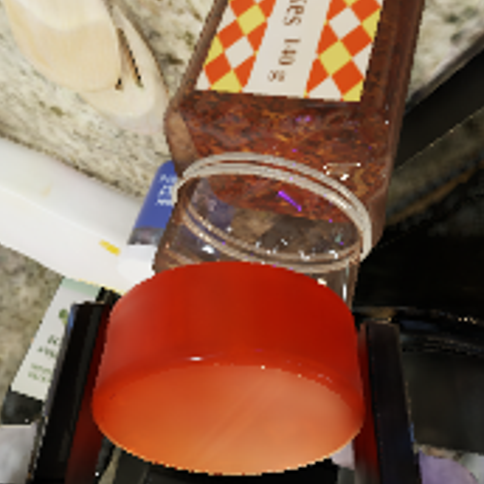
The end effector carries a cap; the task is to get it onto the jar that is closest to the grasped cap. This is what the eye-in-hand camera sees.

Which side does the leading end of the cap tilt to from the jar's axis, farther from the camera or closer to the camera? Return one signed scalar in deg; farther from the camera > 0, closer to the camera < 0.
+21
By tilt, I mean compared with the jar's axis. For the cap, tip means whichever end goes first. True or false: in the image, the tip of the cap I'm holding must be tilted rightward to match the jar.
True
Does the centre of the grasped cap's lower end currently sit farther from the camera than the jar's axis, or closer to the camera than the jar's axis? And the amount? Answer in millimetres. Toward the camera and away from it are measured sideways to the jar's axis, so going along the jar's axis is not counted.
Can't tell exactly from this view: probably between 12 mm closer and 2 mm closer. A closer look or another angle would help.
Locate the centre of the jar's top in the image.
(247, 298)
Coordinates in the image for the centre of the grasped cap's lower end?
(231, 338)
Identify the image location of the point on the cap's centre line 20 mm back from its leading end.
(228, 419)
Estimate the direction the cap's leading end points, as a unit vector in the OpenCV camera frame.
[0.03, -0.74, 0.68]
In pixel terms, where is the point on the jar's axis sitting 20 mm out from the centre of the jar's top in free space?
(225, 376)
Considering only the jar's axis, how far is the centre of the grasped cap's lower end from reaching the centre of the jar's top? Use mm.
12 mm
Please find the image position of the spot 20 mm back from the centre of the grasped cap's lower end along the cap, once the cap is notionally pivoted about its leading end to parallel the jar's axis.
(206, 424)
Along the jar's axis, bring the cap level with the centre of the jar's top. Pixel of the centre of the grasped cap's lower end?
(245, 291)
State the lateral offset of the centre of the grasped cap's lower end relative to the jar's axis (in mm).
5 mm
